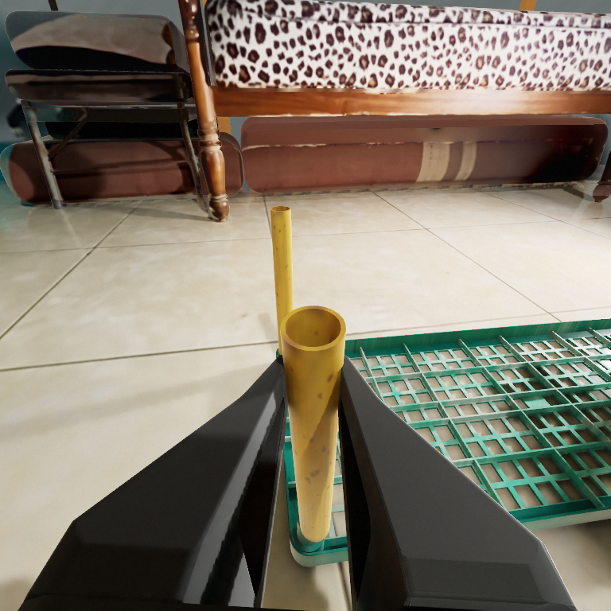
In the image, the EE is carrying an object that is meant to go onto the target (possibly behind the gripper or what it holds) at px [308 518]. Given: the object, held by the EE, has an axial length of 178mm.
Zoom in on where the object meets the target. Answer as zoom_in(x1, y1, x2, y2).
zoom_in(280, 470, 400, 590)
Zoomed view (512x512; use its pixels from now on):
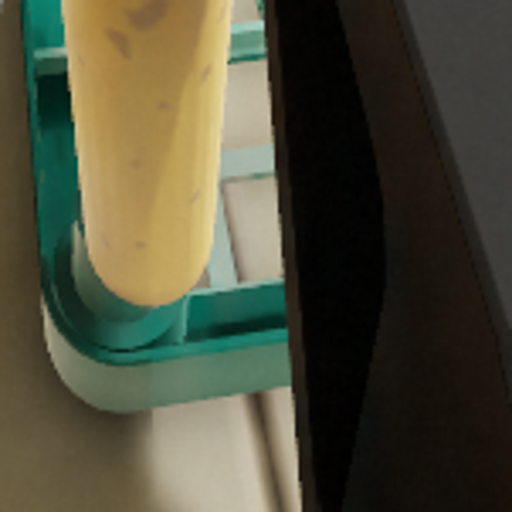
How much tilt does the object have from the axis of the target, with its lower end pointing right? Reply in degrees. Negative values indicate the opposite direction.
1
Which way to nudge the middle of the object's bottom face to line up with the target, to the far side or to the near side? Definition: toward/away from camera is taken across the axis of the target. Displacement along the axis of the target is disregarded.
far side
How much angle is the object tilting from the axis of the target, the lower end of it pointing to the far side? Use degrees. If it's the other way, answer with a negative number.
7
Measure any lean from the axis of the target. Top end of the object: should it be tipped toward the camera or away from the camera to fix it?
away
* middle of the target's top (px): [121, 205]
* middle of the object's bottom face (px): [149, 229]
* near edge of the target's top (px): [120, 261]
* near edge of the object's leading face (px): [148, 307]
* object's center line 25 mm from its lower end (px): [148, 171]
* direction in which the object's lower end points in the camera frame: [0.02, 0.77, 0.64]
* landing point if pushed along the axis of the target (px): [148, 247]
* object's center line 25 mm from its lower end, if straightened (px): [151, 148]
